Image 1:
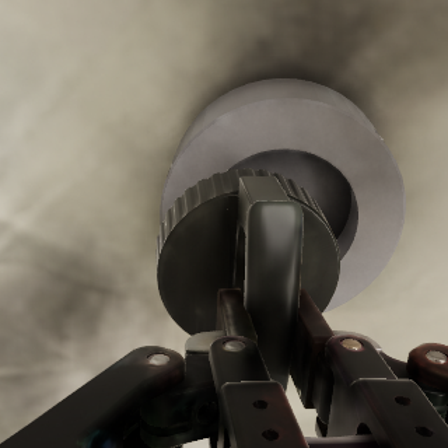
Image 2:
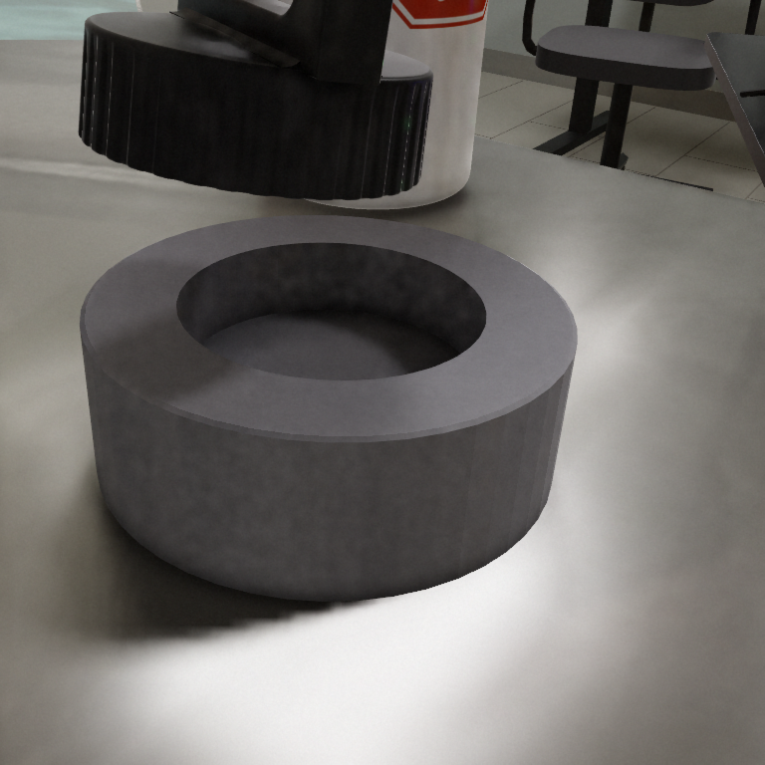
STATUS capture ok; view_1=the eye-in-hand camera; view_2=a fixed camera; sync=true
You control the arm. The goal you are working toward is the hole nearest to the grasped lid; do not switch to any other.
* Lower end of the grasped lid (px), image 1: [241, 251]
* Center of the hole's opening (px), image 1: [279, 224]
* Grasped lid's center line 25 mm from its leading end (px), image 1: [250, 282]
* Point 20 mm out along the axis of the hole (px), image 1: [282, 244]
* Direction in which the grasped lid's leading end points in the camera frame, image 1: [-0.06, -0.51, 0.86]
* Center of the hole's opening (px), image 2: [333, 302]
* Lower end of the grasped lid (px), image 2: [254, 153]
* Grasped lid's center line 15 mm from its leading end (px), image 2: [261, 78]
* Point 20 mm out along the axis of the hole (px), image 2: [335, 220]
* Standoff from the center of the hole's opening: 35.3 mm
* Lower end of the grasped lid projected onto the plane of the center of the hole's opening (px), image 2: [255, 307]
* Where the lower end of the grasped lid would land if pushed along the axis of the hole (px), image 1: [242, 214]

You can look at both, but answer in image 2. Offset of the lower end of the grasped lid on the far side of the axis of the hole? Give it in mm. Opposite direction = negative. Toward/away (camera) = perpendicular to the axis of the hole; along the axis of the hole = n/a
-3.3

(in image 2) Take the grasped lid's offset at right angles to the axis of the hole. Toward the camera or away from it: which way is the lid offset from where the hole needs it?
Toward

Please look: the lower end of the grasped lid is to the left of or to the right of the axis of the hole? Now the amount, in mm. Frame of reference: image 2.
Left, 17.4 mm

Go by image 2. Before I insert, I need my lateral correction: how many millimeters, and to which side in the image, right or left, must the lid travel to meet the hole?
17.4 mm, right

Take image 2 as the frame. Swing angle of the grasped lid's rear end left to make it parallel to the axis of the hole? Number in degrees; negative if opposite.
6

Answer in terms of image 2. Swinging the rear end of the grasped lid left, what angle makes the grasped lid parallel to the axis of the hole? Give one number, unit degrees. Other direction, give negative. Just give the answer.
6

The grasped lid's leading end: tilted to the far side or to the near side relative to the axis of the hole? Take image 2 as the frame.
Near side
